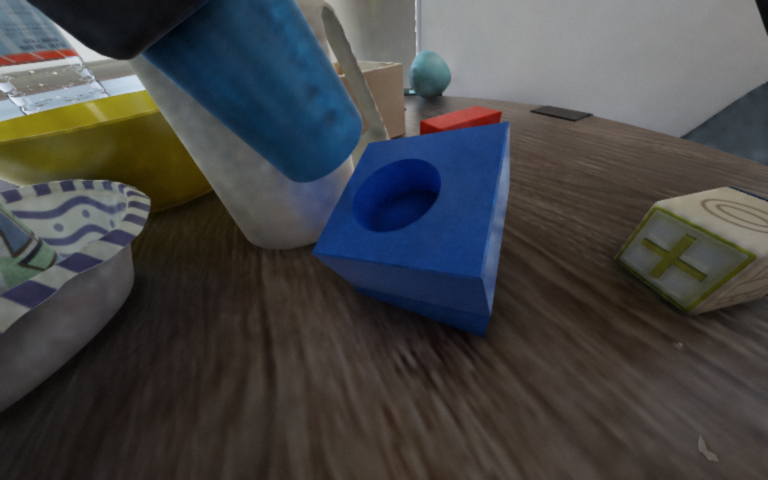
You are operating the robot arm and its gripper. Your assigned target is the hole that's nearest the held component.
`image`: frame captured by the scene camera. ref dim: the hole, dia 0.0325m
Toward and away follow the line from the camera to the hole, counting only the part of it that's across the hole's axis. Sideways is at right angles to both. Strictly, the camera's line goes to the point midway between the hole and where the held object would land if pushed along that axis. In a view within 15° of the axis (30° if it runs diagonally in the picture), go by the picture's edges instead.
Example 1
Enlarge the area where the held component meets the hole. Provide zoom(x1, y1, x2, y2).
zoom(110, 0, 460, 350)
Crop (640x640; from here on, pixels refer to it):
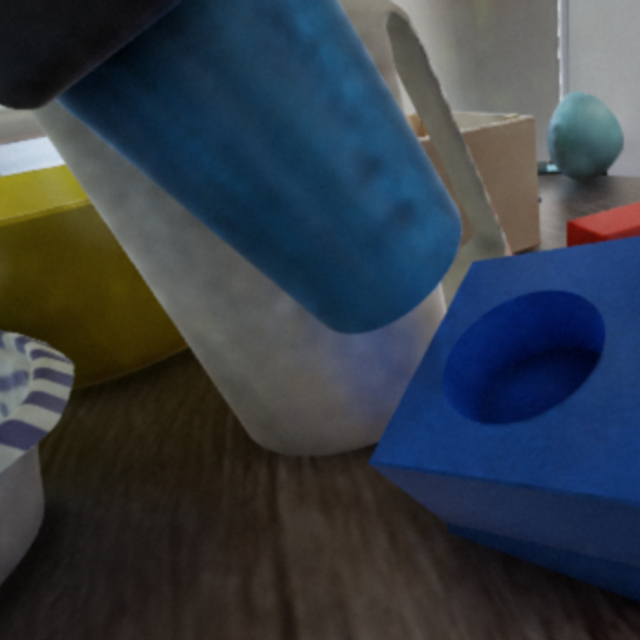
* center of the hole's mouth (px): (518, 352)
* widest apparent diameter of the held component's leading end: 176 px
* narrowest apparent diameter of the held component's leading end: 99 px
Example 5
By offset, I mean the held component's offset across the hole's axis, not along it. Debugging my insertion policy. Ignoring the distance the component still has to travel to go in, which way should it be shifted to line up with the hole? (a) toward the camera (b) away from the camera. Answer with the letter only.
a
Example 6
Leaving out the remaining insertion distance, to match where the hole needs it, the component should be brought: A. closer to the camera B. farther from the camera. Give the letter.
A
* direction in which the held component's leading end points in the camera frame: [0.40, 0.39, 0.83]
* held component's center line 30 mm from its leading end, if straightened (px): (232, 49)
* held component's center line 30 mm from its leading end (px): (220, 65)
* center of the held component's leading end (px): (386, 263)
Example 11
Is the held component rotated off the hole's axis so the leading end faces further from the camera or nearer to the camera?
further
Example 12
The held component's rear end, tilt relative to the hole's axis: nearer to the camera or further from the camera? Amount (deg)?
nearer, 8 degrees
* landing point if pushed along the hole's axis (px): (451, 352)
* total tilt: 8 degrees
